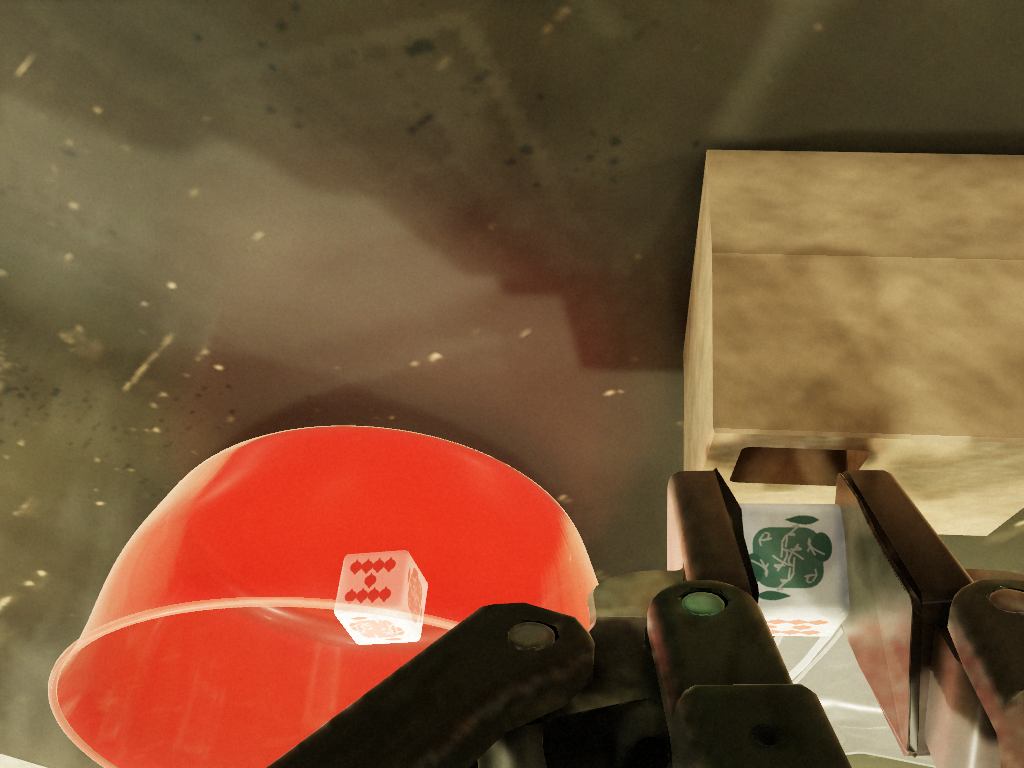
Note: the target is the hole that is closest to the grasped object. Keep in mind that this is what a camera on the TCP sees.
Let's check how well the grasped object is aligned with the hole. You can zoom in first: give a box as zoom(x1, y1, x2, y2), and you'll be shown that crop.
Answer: zoom(570, 360, 890, 680)
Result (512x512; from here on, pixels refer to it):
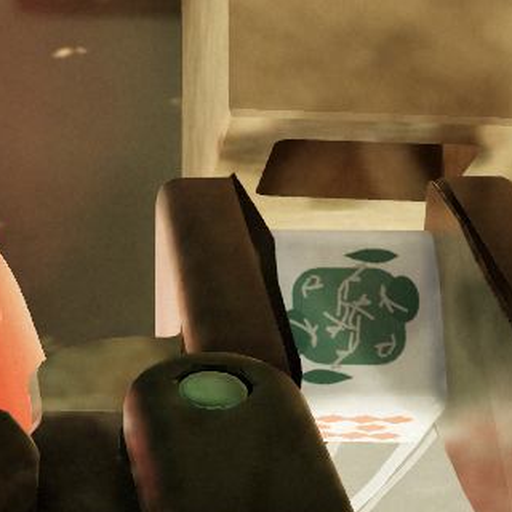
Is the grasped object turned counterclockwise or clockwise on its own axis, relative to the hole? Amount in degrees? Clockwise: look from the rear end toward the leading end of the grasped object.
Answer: 2° counterclockwise
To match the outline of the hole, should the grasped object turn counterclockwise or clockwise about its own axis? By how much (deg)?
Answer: 2° clockwise
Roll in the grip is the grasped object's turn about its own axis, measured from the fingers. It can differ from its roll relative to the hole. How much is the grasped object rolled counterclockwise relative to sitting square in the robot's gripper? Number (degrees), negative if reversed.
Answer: 4
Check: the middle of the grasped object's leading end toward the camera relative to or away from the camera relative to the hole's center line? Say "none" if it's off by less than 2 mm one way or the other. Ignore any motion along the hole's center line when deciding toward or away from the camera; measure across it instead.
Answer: away
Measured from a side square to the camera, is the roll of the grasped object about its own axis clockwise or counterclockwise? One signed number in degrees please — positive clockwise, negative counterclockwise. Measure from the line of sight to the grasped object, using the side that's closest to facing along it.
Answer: 7
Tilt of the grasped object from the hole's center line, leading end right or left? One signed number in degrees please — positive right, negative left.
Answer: -1
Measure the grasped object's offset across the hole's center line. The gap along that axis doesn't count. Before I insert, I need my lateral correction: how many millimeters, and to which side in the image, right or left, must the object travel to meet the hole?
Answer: 2.8 mm, right
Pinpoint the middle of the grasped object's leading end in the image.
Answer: (333, 250)
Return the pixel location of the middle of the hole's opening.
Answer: (363, 171)
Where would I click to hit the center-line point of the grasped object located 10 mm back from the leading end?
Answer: (338, 360)
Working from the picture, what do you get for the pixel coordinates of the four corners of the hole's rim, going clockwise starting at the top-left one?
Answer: (276, 138), (484, 145), (442, 202), (253, 195)
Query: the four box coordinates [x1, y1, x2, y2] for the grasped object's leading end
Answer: [237, 225, 438, 274]
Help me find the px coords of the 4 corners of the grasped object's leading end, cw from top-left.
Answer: (249, 225), (438, 226), (411, 274), (237, 273)
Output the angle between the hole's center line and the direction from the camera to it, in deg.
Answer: 73
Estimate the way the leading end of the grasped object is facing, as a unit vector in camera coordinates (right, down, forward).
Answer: [0.03, -0.93, 0.37]
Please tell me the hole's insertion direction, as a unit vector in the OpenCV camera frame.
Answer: [0.05, -0.93, 0.35]
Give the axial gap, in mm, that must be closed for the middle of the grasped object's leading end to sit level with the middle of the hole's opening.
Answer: 6.6 mm
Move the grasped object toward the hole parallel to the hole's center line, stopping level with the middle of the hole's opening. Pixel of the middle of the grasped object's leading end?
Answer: (331, 180)
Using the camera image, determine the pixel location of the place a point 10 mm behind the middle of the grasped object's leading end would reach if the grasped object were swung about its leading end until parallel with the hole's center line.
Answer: (336, 361)
